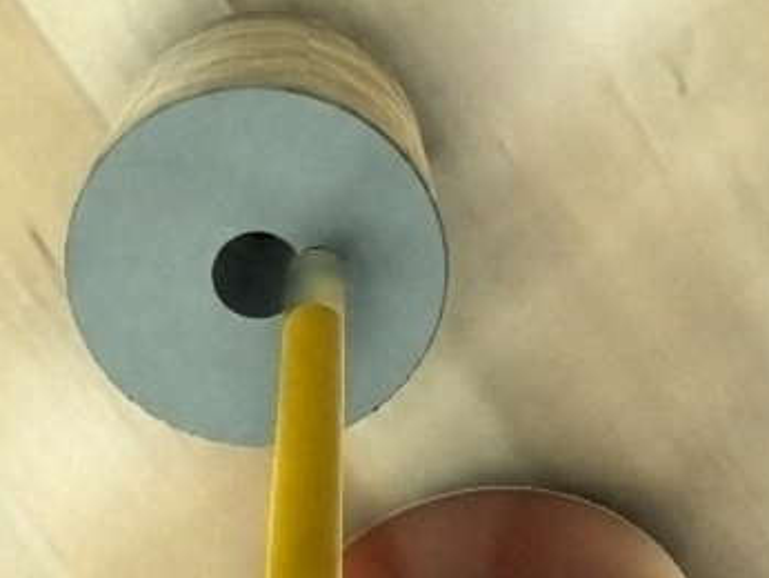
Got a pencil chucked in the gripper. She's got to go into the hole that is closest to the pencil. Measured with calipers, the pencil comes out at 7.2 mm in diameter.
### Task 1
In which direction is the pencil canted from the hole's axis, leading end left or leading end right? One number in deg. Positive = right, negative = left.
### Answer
+1
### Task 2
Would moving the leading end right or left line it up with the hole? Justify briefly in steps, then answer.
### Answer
Leading end at [317, 265], hole at [257, 275]
Gap along the axis ≈ 3.3 mm
Pushed straight in, it lands at [316, 256]
Its miss has a component of 58.1 px right
Scale that way ≈ 7.84 px/mm
Offset = 58.1 / 7.84 = 7.4 mm
=> left
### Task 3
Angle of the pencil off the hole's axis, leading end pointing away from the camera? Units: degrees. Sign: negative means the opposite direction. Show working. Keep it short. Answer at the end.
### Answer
Leading end at [317, 265]
50 mm back along its center line: [306, 518]
If it were straight, that would be at [318, 430]
The difference has a component of 93.6 px away from the camera
At about 9.17 px/mm, that's 93.6 / 9.17 = 10.2 mm
Its tail end leans asin(10.2 / 50) = 12° that way, so its leading end points towards the camera
=> -12
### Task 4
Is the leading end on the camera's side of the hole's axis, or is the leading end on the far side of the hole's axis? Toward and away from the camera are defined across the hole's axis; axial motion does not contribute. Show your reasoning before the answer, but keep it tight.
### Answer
Leading end at [317, 265], hole at [257, 275]
Gap along the axis ≈ 3.3 mm
Pushed straight in, it lands at [316, 256]
Its miss has a component of 21.7 px towards the camera
Scale that way ≈ 7.42 px/mm
Offset = 21.7 / 7.42 = 2.9 mm
=> camera's side
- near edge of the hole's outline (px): [259, 231]
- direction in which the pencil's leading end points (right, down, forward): [-0.03, -0.56, 0.83]
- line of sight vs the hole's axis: 19°
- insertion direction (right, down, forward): [-0.06, -0.38, 0.92]
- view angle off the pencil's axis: 30°
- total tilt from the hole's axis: 12°
